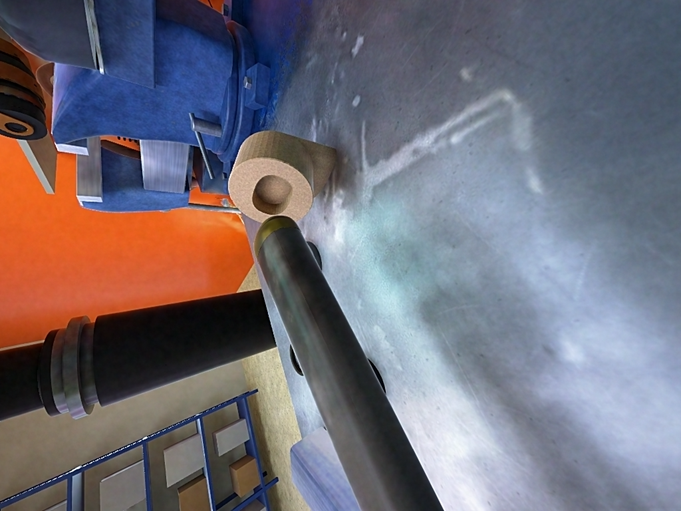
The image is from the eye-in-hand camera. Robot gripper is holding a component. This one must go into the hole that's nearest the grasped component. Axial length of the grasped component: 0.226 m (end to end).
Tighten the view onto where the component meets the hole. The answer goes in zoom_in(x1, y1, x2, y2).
zoom_in(60, 20, 480, 440)
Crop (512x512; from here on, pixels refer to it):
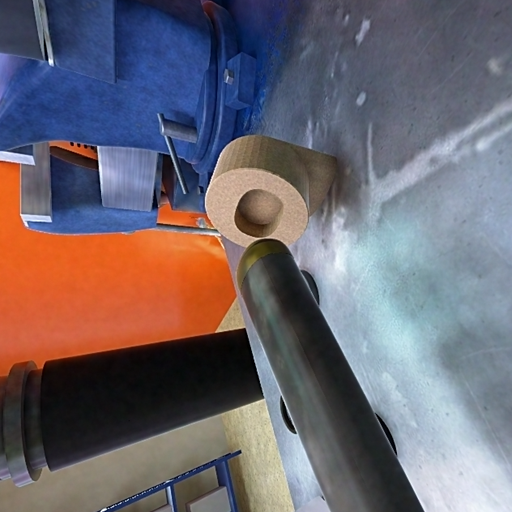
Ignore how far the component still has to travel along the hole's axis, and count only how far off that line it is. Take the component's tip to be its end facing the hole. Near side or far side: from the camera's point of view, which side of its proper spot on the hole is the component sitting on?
Near side
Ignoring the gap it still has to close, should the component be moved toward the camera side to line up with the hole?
No
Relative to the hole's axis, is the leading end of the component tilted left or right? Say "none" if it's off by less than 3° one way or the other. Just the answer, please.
Left
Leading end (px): (259, 260)
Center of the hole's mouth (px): (258, 215)
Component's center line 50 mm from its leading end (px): (305, 359)
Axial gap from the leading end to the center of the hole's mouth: 36 mm
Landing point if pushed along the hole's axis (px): (266, 209)
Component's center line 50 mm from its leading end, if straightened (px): (244, 370)
